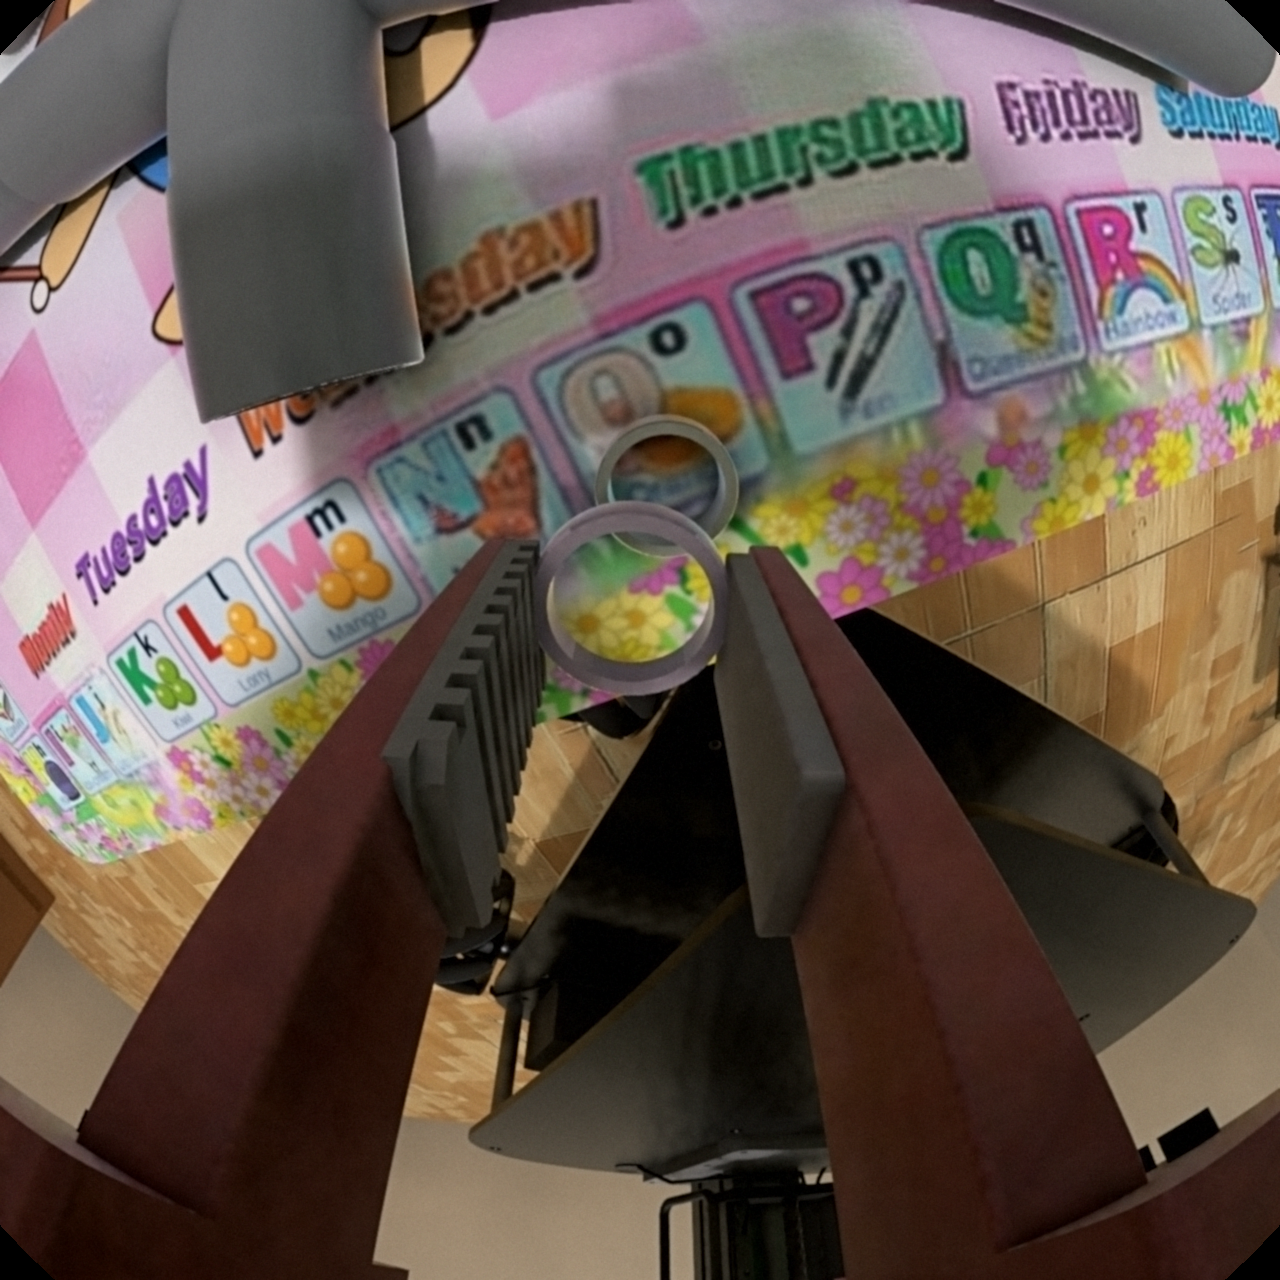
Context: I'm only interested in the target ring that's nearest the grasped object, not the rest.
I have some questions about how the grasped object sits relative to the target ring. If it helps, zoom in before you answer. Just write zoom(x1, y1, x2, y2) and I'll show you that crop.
zoom(440, 340, 830, 730)
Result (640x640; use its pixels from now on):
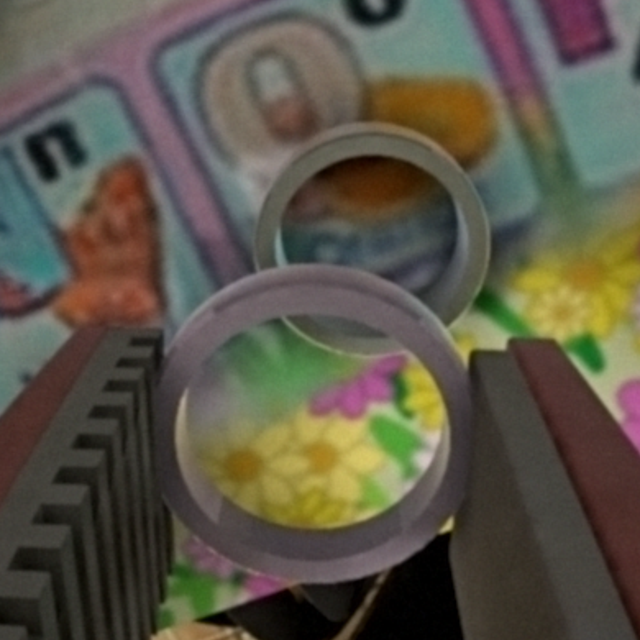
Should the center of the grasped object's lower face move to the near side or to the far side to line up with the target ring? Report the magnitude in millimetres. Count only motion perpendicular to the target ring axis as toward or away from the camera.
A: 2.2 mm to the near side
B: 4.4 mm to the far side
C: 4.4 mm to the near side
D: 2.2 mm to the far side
C
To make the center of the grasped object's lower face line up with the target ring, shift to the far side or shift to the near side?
near side
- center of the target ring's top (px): (372, 248)
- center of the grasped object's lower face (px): (313, 416)
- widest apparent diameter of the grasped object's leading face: 317 px
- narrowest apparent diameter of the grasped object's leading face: 289 px
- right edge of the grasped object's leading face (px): (473, 410)
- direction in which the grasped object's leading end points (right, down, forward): [0.01, -0.48, 0.88]
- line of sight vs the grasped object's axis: 24°
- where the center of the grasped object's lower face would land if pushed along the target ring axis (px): (318, 292)
